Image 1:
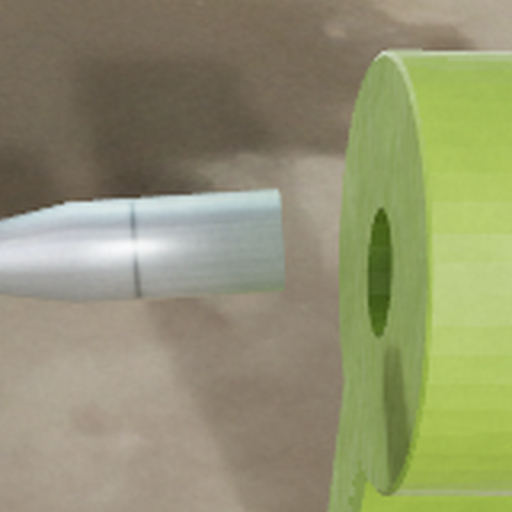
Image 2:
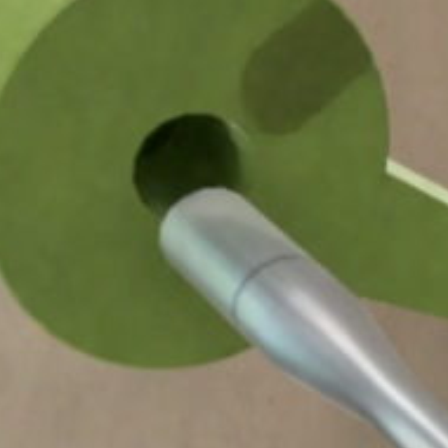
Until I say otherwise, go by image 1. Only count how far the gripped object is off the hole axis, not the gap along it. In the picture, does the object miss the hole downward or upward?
It misses upward in the picture.
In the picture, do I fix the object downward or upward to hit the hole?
Fix it downward in the picture.
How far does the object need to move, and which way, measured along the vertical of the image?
5 mm toward the bottom
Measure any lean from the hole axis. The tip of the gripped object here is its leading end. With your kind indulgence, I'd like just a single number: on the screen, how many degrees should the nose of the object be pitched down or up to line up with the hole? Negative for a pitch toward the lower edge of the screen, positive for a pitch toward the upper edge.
-5.2°
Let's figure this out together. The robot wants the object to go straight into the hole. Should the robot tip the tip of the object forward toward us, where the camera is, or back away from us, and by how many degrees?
Back away from us, 8.9 degrees.
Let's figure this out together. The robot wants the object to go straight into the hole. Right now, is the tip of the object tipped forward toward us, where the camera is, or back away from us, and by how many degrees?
Forward toward us, 8.9 degrees.
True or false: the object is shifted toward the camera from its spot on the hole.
False
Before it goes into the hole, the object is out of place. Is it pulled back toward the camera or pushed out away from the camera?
Pushed out
